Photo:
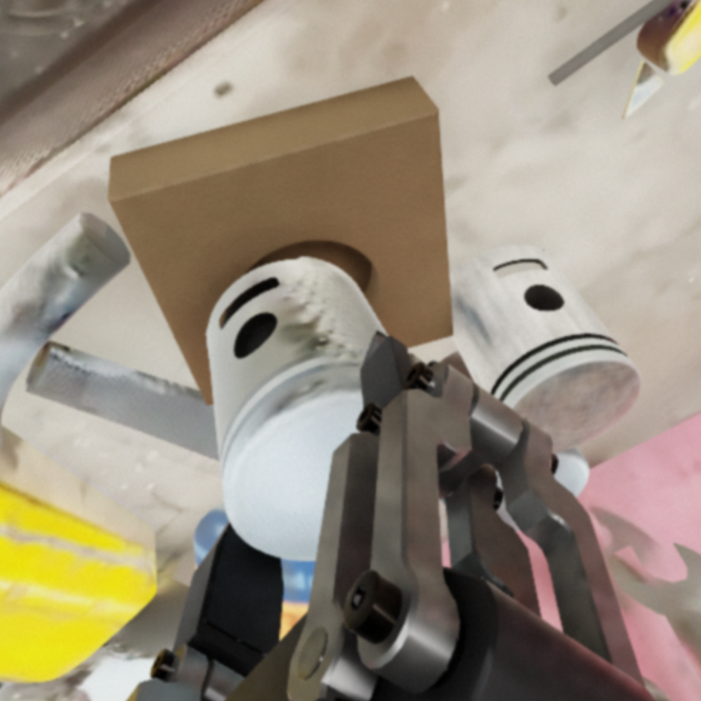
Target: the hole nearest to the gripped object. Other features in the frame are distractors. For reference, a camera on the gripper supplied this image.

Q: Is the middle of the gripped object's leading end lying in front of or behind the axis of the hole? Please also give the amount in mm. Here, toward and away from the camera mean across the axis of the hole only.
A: 10.9 mm in front
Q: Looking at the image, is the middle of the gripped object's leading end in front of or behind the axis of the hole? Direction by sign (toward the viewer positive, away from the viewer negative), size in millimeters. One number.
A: +10.9
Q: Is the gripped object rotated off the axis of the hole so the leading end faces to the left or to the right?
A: left
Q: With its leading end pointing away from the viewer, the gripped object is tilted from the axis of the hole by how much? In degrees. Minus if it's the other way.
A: +11
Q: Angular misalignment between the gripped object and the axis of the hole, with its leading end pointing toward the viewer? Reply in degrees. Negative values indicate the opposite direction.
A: -11
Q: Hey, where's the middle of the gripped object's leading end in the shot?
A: (289, 330)
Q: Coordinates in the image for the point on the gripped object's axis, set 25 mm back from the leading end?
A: (304, 375)
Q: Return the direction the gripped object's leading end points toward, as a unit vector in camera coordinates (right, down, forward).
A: [-0.21, -0.44, 0.87]
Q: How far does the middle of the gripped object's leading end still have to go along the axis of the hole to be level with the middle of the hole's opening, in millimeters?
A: 22.1 mm
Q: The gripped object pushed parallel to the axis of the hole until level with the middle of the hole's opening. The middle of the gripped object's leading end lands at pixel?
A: (279, 287)
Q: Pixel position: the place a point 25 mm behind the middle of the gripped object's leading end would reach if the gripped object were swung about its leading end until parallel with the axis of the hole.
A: (303, 387)
